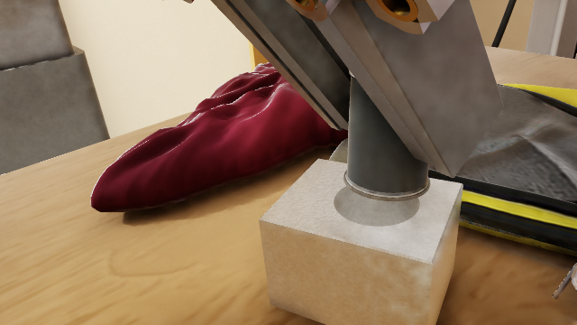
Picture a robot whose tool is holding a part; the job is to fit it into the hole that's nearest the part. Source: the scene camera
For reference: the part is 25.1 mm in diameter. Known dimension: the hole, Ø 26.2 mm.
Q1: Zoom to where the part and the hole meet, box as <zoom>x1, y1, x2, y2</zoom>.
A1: <zoom>300, 90, 470, 260</zoom>
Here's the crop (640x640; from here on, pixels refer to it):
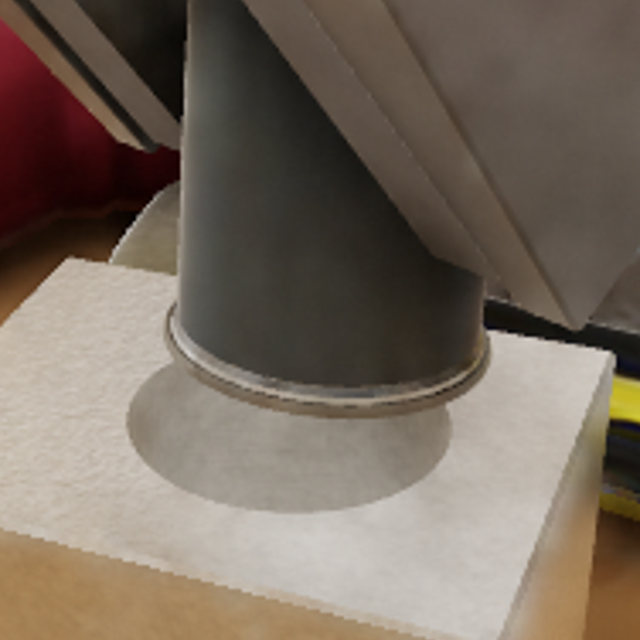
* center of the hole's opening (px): (286, 418)
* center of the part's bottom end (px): (324, 338)
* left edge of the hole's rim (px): (126, 413)
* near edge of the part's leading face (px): (325, 418)
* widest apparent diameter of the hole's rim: 325 px
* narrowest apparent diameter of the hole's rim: 175 px
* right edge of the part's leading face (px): (491, 350)
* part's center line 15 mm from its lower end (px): (338, 159)
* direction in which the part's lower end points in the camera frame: [0.02, 0.91, 0.42]

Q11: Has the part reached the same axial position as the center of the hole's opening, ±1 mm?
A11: no
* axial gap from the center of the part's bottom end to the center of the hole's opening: 9.2 mm
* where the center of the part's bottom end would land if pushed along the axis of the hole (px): (322, 437)

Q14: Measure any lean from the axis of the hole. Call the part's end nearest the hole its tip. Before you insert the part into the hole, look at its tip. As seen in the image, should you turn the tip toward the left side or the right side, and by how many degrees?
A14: The right side, 3 degrees

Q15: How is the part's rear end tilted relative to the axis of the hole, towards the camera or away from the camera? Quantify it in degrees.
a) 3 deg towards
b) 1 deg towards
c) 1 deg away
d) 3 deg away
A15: d

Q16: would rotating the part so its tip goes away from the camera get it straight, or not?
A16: yes

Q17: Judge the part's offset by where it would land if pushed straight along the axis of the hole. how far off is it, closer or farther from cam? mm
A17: closer, 2.6 mm

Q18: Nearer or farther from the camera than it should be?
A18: nearer
